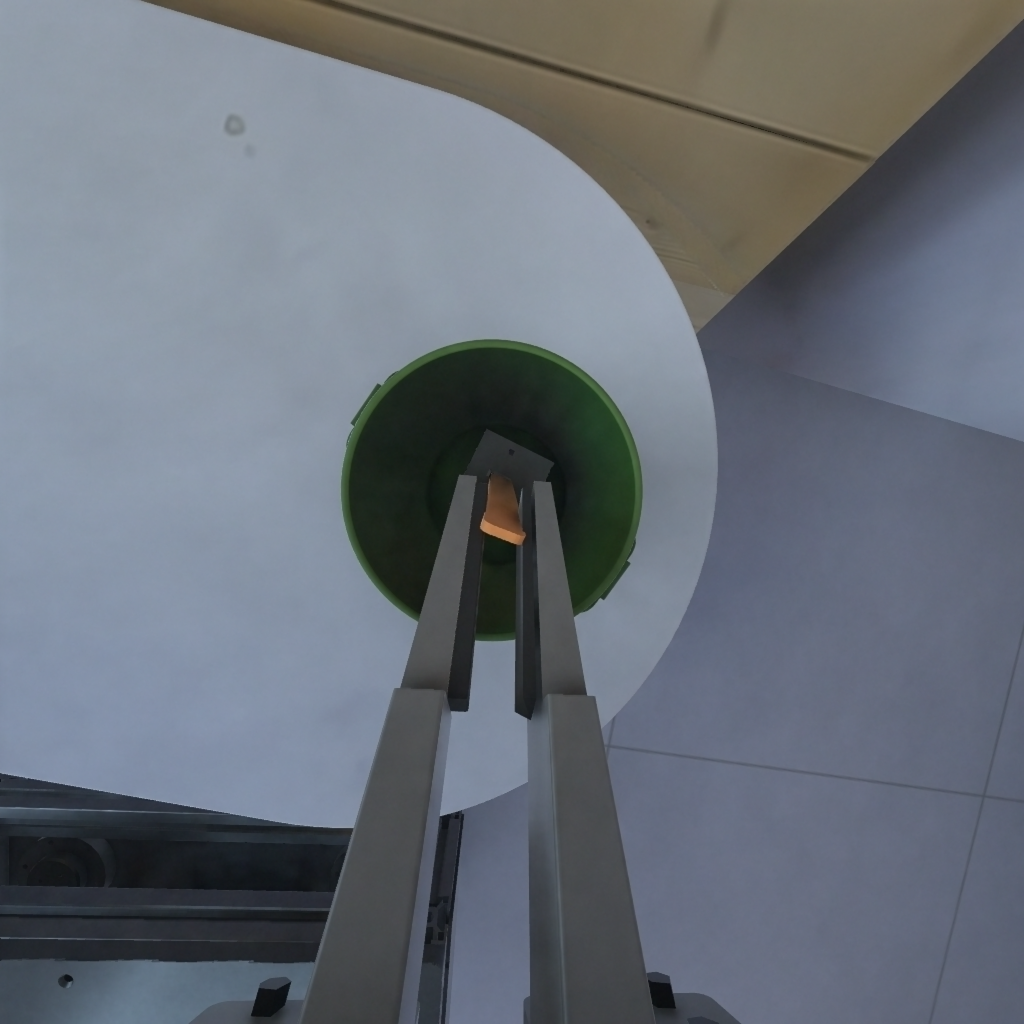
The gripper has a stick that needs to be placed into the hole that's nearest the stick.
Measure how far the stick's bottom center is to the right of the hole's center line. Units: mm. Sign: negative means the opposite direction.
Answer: 0.8
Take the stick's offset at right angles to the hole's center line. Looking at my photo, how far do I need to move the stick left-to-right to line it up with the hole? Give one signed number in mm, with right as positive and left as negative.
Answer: -0.8 mm
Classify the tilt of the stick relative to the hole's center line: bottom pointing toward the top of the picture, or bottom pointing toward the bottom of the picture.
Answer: up
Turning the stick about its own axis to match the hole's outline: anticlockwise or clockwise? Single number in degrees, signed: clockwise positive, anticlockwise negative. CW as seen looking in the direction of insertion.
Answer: 3.9
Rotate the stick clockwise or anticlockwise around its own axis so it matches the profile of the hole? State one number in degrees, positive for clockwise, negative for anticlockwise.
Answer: 3.9
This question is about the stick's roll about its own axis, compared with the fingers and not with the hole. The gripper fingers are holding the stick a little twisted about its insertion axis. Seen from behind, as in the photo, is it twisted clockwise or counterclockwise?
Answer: Clockwise
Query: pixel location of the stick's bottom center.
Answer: (500, 479)
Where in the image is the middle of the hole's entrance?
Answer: (498, 477)
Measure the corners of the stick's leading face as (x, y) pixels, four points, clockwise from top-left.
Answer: (491, 472), (511, 480), (509, 485), (490, 477)
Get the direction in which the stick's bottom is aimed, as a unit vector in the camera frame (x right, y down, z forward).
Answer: [-0.04, -0.25, 0.97]
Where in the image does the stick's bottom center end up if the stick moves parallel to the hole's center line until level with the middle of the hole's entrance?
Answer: (500, 479)
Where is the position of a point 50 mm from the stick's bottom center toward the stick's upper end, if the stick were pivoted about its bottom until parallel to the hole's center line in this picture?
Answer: (502, 468)
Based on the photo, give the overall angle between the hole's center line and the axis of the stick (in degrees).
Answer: 11.6°
